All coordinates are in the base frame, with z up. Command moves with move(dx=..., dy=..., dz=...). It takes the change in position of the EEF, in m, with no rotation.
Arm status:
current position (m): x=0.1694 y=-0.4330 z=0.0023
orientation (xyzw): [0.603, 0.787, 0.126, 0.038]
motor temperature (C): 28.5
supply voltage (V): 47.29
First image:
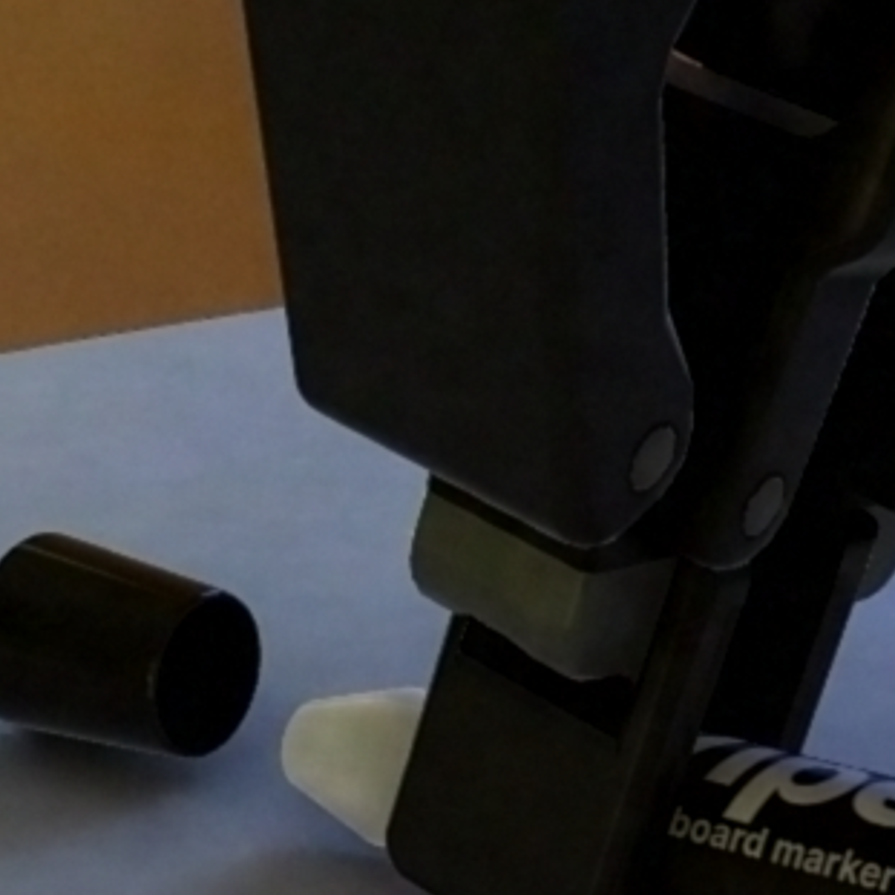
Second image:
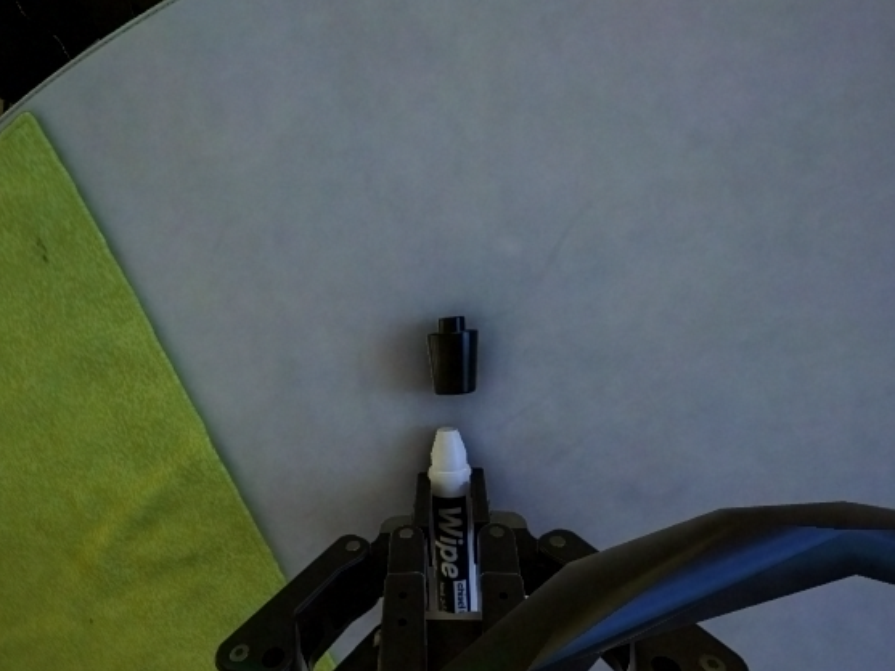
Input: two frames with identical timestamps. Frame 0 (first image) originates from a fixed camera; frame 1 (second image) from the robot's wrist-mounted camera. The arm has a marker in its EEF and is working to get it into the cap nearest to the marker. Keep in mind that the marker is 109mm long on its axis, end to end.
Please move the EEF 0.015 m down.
move(dx=0.0000, dy=0.0000, dz=-0.0150)
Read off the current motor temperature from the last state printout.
28.5 C
